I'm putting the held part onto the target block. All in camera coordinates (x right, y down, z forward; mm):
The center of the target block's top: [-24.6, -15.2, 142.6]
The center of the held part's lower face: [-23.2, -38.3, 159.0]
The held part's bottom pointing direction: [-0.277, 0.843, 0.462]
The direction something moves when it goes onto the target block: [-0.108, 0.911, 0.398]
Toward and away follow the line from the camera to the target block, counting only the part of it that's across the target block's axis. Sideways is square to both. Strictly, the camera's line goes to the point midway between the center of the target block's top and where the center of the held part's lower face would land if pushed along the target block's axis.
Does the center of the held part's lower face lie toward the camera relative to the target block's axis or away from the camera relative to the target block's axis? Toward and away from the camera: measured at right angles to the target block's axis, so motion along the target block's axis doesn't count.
away
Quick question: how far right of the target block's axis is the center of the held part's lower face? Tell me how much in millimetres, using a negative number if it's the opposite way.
+3.0
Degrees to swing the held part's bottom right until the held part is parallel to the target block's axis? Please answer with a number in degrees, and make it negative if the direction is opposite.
+9
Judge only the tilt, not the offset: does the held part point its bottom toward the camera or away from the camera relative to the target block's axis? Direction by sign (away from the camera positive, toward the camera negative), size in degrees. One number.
+6
